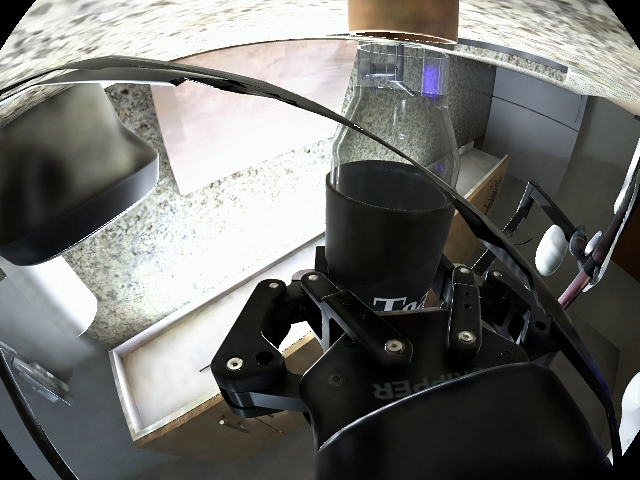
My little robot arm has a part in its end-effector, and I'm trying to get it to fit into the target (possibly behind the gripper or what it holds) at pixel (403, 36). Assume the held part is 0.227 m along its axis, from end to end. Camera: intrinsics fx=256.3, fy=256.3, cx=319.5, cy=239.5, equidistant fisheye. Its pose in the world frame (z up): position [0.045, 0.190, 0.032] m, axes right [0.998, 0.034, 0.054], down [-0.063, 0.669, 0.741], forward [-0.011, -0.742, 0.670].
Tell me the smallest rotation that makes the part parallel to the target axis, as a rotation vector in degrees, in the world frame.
[7, 3, 0]

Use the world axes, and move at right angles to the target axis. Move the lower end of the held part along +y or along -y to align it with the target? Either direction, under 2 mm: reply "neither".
neither

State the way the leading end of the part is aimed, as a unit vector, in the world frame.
[0.05, -0.12, -0.99]

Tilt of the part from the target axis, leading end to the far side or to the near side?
far side

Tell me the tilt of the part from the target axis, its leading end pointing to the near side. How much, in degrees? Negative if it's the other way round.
-7

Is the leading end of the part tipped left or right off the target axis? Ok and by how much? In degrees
0°

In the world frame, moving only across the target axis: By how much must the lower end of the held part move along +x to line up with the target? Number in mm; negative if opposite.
0

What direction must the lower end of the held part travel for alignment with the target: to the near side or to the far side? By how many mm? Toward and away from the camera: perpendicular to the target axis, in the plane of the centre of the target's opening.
Hard to tell from this view: somewhere between 19 mm to the near side and 11 mm to the far side. I'd look again from closer, or from another side.

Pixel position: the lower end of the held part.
(402, 51)

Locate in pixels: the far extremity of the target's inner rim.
(403, 38)

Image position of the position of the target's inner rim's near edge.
(403, 32)

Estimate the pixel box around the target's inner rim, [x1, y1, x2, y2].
[354, 31, 452, 43]

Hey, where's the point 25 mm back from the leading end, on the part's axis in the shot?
(400, 103)

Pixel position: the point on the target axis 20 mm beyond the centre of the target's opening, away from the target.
(402, 78)

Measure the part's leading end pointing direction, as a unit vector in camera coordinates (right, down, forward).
[-0.01, -0.82, -0.58]

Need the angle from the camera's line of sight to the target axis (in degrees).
86

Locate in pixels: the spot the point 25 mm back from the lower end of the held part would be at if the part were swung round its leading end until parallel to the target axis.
(400, 103)

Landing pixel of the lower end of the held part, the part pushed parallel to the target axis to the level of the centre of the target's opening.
(403, 36)

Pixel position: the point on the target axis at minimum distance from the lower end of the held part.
(402, 51)

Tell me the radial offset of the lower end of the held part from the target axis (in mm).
0
